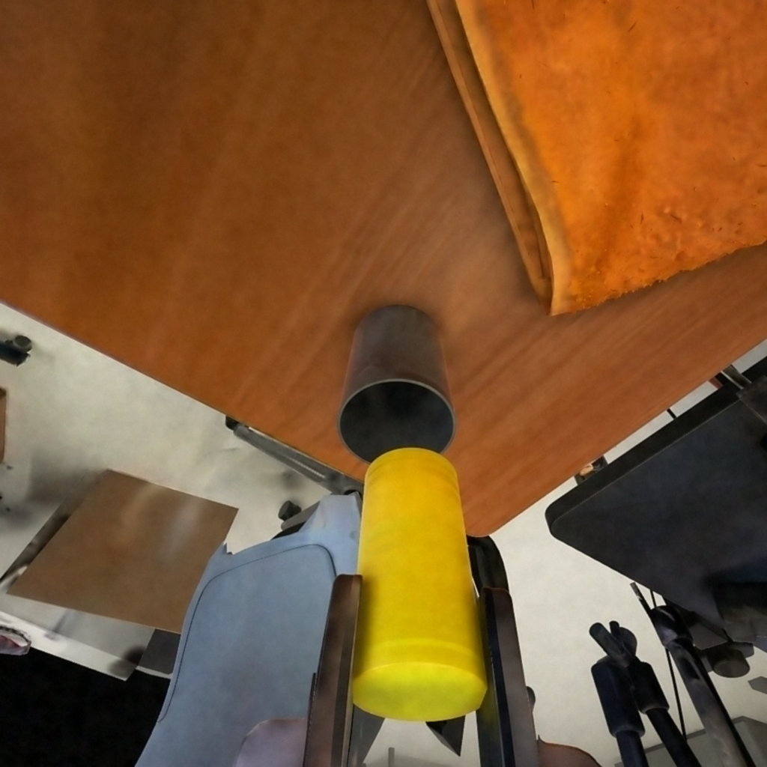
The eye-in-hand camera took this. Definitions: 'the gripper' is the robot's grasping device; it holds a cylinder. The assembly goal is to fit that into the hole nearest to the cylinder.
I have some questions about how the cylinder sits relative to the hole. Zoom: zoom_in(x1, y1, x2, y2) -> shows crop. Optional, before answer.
zoom_in(110, 327, 550, 767)
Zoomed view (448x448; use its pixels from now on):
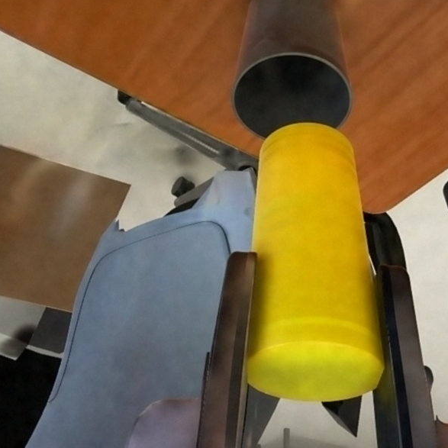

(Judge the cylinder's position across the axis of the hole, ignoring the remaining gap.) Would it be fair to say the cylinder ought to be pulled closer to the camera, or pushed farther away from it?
pulled

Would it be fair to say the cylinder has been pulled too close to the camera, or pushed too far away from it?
pushed

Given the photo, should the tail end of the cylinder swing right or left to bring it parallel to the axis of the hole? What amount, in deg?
0.2 degrees left

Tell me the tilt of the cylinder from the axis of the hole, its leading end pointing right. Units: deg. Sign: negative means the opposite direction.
-0.2
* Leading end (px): (306, 156)
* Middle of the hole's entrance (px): (291, 102)
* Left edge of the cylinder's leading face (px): (259, 156)
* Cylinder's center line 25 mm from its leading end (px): (308, 226)
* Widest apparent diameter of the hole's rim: 115 px
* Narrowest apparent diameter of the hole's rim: 88 px
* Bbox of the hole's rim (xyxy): [234, 55, 349, 143]
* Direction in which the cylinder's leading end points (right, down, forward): [0.03, -0.57, 0.82]
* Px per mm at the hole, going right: 2.8
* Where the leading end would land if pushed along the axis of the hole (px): (305, 106)
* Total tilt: 0.2 degrees
